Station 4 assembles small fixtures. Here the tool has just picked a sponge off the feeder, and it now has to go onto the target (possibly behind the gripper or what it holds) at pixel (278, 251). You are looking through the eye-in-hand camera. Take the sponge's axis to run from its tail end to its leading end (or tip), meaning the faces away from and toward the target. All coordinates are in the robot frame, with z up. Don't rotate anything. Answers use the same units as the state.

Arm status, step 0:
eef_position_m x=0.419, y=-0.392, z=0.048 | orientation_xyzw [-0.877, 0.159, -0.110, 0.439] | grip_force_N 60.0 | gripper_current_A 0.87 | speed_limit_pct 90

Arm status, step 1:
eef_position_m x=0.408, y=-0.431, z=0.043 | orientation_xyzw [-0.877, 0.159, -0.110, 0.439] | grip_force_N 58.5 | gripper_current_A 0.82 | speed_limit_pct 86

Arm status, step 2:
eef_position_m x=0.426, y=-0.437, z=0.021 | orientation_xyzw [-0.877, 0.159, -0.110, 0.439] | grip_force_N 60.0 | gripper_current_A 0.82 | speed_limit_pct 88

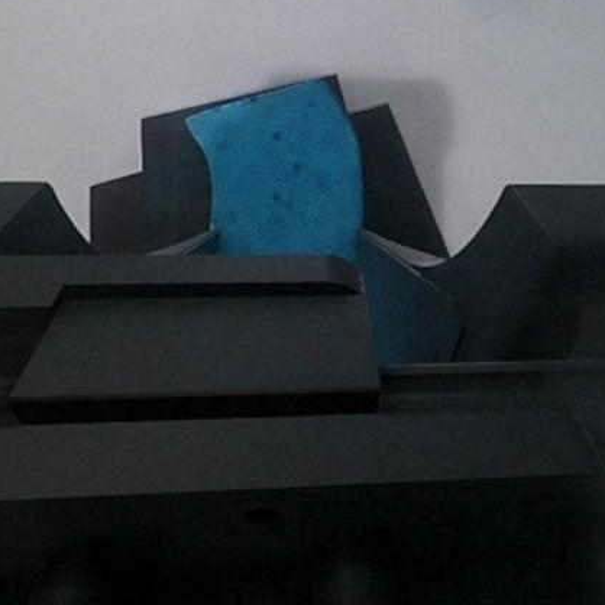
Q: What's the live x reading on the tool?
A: 0.426 m
